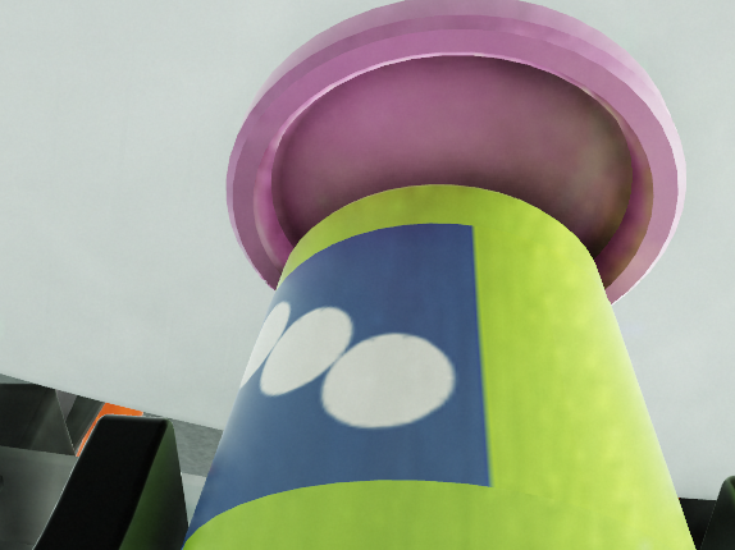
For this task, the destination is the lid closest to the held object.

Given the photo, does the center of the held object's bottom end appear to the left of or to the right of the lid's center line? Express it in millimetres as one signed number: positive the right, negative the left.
-0.6

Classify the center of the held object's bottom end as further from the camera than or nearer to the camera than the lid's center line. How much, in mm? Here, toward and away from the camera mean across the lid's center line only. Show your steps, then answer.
Leading end at [436, 297], lid at [445, 221]
Gap along the axis ≈ 1.7 mm
Pushed straight in, it lands at [436, 286]
Its miss has a component of 65.1 px further from the camera
Scale that way ≈ 6.23 px/mm
Offset = 65.1 / 6.23 = 10.4 mm
Answer: further, 10.4 mm

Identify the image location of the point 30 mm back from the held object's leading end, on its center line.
[421, 535]

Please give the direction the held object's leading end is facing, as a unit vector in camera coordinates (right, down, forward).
[0.12, -0.67, 0.73]

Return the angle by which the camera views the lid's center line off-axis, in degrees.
41 degrees

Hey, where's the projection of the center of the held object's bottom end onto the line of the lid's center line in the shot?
[444, 232]
